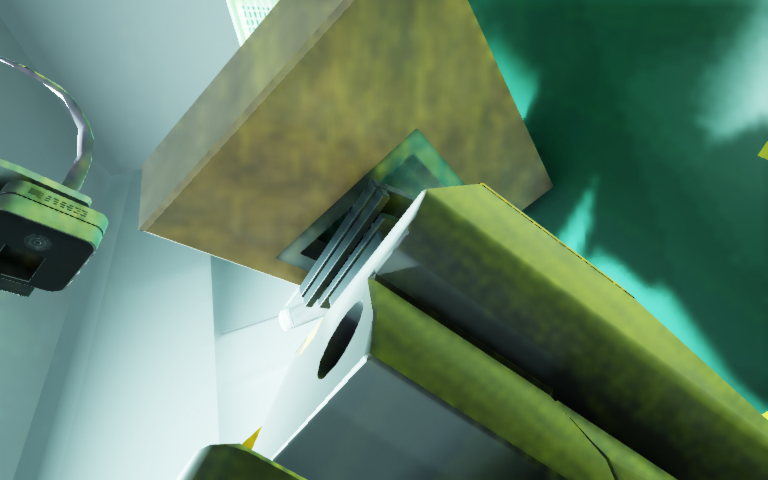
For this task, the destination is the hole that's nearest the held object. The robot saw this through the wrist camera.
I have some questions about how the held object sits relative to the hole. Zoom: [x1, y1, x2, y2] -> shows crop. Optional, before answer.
[170, 40, 590, 460]
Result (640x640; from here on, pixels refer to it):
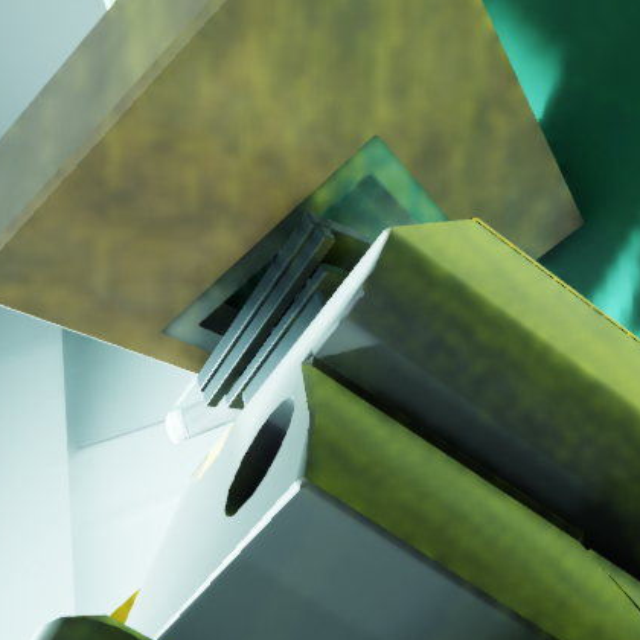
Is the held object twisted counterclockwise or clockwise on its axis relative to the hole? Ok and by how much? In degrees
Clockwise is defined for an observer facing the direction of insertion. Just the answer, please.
counterclockwise, 16 deg
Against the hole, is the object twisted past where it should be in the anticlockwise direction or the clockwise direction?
anticlockwise
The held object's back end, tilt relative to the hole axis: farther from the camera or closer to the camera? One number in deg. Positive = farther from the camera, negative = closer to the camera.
-5
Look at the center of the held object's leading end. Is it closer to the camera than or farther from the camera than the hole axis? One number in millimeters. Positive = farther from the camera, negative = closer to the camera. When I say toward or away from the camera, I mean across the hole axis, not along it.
-2
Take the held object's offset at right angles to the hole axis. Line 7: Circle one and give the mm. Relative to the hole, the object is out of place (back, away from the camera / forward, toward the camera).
Forward, toward the camera, 2 mm
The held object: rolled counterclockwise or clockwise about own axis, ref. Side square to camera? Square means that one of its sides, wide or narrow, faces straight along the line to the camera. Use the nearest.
counterclockwise
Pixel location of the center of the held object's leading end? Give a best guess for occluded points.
[337, 325]
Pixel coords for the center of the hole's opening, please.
[345, 297]
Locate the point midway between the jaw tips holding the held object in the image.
[390, 403]
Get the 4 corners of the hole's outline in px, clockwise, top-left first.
[197, 325], [369, 171], [467, 275], [329, 383]
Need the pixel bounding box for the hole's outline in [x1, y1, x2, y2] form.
[197, 171, 467, 383]
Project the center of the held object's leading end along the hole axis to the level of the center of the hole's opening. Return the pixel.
[325, 301]
